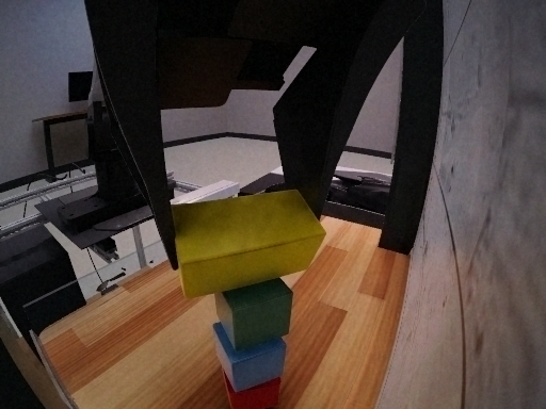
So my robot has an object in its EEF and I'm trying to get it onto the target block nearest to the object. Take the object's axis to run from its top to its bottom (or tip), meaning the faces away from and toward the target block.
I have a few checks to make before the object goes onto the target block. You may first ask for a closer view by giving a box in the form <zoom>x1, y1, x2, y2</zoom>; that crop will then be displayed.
<zoom>130, 150, 370, 390</zoom>
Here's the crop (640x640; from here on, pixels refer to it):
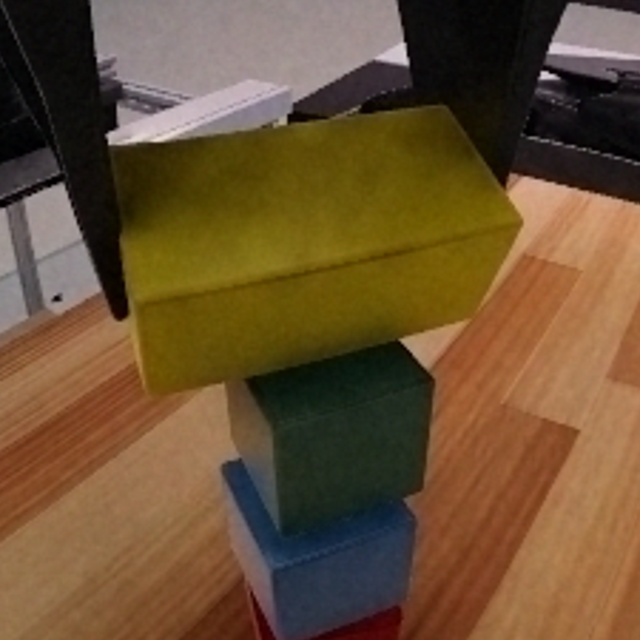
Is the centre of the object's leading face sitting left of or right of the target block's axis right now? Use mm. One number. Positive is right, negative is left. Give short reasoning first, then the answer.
Bottom at (295, 293), target block at (322, 352)
Gap along the axis ≈ 6.9 mm
Pushed straight on, it lands at (295, 324)
Its miss has a component of 26.1 px left
Scale that way ≈ 5.63 px/mm
Offset = 26.1 / 5.63 = 4.6 mm
Final answer: -4.6
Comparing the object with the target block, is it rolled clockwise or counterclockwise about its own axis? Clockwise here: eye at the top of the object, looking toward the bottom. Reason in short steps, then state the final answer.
Across its bottom, its midline runs from (128, 326) to (441, 260)
Matched to the target block, that would run from (129, 331) to (439, 256)
So it's rolled about 2° clockwise
Final answer: Clockwise
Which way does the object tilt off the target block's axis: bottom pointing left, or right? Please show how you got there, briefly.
Bottom at (295, 293)
20 mm back along its center line: (309, 221)
If it were straight, that would be at (293, 191)
The difference has a component of 16.5 px right
At about 6.2 px/mm, that's 16.5 / 6.2 = 2.7 mm
Its top leans asin(2.7 / 20) = 8° that way, so its bottom points left
Final answer: Left
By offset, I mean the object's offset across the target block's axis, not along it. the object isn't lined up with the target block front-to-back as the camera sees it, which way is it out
back, away from the camera
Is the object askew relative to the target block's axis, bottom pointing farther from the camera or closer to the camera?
Farther
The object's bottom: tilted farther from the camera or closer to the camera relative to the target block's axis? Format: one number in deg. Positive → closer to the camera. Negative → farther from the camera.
-22
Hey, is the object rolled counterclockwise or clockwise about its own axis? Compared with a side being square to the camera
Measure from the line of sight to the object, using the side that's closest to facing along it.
Counterclockwise
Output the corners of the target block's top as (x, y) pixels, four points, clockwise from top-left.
(218, 326), (360, 293), (437, 378), (274, 427)
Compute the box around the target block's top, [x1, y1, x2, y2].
[218, 293, 437, 427]
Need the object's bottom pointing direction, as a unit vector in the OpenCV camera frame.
[-0.20, 0.72, 0.67]
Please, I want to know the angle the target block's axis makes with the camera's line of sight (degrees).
52 degrees
